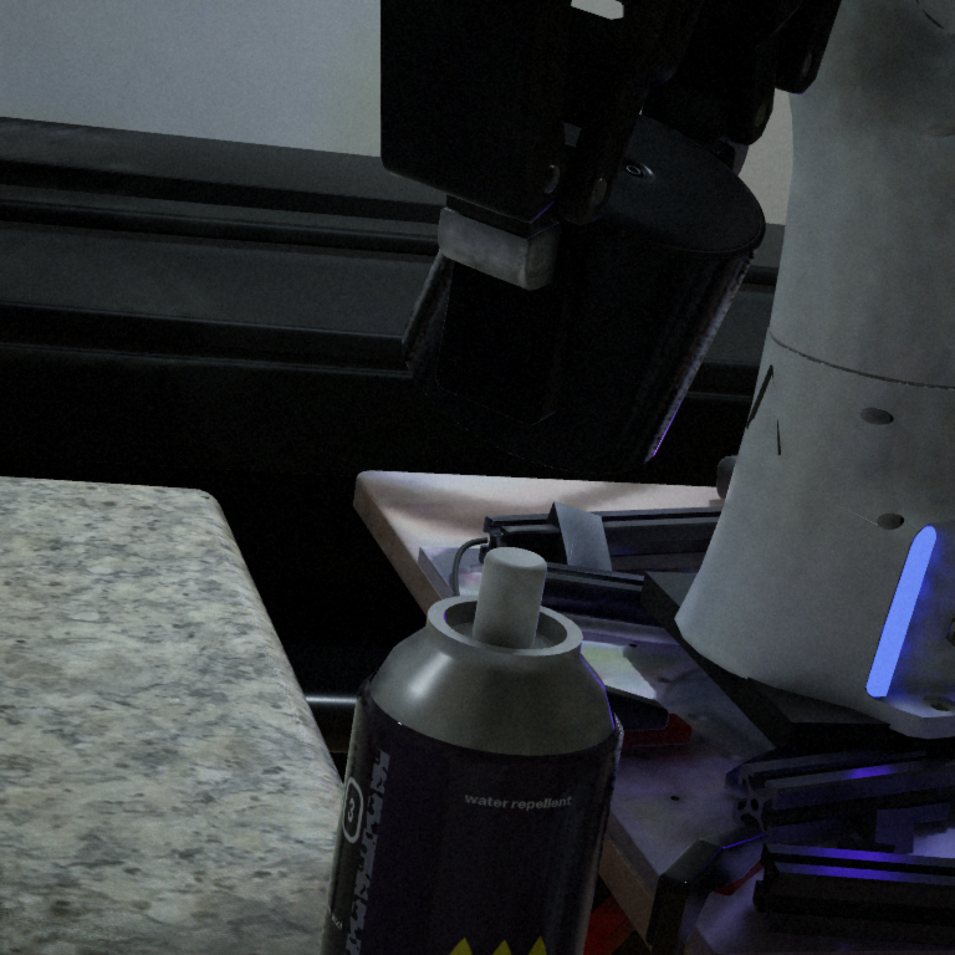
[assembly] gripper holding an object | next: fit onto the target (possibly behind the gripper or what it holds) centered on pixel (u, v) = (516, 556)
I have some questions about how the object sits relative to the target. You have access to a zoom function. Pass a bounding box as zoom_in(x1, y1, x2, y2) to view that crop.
zoom_in(310, 160, 800, 650)
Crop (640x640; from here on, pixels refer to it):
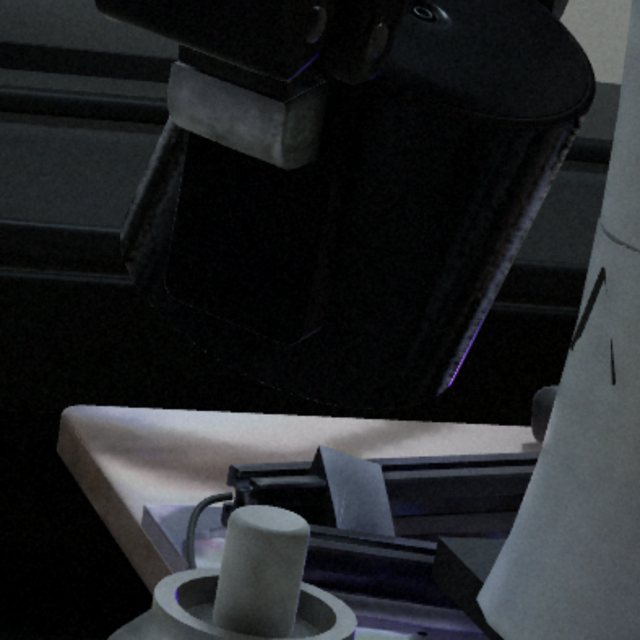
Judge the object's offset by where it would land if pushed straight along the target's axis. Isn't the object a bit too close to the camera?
No
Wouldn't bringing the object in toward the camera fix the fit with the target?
Yes
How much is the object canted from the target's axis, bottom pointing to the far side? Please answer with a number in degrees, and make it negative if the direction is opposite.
15
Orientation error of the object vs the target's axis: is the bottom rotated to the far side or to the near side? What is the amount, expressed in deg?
Far side, 15 degrees
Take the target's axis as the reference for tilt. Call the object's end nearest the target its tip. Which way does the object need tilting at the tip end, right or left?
Right
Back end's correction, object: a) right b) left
b
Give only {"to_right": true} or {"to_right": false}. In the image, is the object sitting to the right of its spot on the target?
{"to_right": false}
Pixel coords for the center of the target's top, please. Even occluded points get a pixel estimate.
(270, 516)
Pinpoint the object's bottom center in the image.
(291, 293)
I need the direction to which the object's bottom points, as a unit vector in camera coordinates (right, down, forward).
[-0.36, 0.77, 0.53]
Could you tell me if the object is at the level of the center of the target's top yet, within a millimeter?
No
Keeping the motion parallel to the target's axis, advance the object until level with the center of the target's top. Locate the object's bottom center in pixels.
(255, 511)
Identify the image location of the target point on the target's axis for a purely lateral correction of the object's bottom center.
(307, 298)
